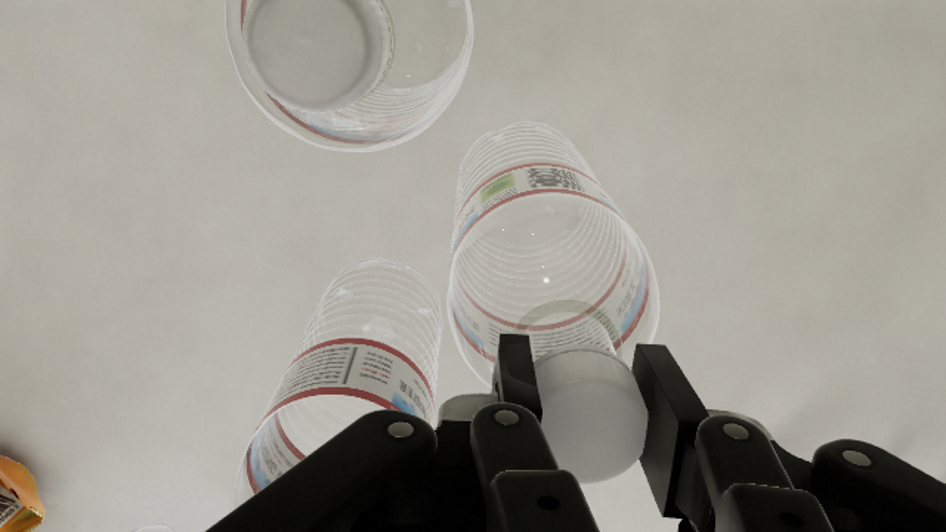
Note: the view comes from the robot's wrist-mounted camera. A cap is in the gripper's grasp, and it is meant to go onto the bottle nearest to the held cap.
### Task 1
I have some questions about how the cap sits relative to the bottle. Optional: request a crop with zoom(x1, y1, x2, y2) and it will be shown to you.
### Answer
zoom(450, 210, 710, 470)
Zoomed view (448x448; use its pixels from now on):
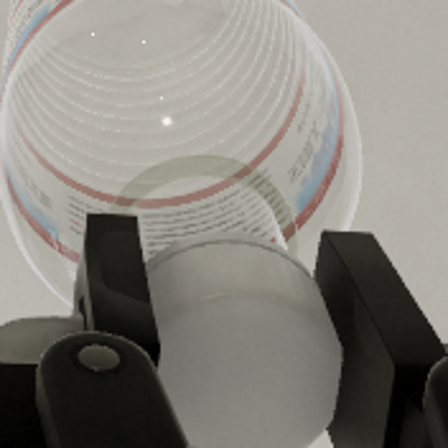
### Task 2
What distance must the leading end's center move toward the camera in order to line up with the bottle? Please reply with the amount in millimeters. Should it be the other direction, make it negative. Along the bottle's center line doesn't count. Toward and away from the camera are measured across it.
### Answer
1.8
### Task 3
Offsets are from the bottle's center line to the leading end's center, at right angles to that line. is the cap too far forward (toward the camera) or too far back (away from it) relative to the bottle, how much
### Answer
too far back, 1.8 mm
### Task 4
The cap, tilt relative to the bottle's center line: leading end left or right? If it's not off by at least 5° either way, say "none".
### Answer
none
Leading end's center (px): (220, 325)
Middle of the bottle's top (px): (198, 249)
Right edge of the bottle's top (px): (297, 224)
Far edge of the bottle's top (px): (220, 332)
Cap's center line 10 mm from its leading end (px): (231, 365)
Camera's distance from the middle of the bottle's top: 18.5 cm
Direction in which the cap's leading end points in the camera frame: [-0.01, -0.34, 0.94]
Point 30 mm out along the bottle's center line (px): (228, 361)
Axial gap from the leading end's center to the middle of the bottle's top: 18.7 mm
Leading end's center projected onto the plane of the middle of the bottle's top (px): (202, 259)
